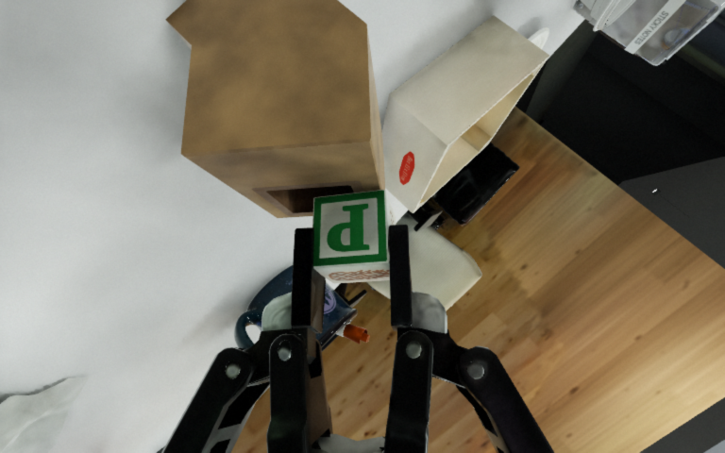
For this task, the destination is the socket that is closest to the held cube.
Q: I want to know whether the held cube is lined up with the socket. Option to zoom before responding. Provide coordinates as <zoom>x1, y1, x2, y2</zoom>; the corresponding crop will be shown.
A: <zoom>230, 50, 520, 340</zoom>
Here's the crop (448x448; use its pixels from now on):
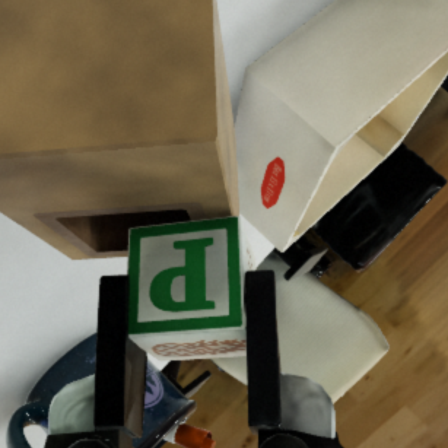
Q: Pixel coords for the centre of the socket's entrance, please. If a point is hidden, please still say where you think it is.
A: x=135, y=233
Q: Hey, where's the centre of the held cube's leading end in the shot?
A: x=196, y=243
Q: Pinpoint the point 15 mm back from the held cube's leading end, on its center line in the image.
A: x=196, y=294
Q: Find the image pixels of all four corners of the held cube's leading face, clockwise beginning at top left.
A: x=127, y=226, x=240, y=213, x=255, y=258, x=161, y=267
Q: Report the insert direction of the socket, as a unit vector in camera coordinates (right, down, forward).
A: [-0.03, -0.97, 0.22]
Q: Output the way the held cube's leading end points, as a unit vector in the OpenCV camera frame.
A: [-0.01, -0.93, 0.37]
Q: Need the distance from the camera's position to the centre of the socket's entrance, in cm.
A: 14.6 cm
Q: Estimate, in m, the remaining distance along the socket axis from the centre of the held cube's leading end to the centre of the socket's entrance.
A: 0.0027 m
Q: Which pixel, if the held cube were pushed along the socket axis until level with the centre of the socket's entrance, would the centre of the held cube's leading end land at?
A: x=196, y=234
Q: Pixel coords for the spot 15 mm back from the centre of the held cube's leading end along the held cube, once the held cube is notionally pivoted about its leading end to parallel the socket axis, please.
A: x=197, y=296
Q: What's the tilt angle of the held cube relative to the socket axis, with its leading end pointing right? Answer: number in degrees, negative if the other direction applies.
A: +1
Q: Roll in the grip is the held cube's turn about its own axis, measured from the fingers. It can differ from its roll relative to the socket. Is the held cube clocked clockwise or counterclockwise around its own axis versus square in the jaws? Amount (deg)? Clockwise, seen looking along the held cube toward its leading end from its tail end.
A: Counterclockwise, 5°
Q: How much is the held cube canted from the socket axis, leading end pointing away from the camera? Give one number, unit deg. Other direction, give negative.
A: +8
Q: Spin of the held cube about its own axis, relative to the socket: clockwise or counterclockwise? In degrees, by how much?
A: Counterclockwise, 6°
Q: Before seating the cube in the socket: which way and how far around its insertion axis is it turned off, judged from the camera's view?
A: counterclockwise 6°
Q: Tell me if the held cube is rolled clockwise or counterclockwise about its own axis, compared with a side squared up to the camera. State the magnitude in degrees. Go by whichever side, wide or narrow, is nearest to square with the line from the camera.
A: Counterclockwise, 13°
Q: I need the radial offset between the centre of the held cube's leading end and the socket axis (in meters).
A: 0.0168 m
